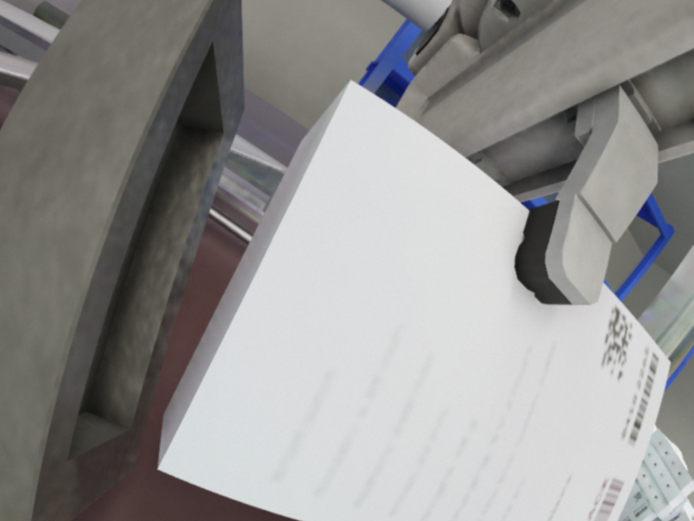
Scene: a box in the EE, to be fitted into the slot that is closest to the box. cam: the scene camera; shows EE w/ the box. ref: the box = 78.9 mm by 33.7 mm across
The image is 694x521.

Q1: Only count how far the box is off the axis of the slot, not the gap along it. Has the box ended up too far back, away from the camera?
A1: Yes

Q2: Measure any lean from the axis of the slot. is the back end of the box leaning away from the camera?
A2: yes

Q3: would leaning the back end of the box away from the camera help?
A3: no

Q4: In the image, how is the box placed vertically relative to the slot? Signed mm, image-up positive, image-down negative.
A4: +2 mm

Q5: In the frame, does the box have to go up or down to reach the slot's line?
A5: It has to go down in the frame.

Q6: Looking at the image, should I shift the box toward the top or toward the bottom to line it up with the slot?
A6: Shift it toward the bottom of the image.

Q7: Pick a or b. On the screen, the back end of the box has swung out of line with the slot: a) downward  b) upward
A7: a
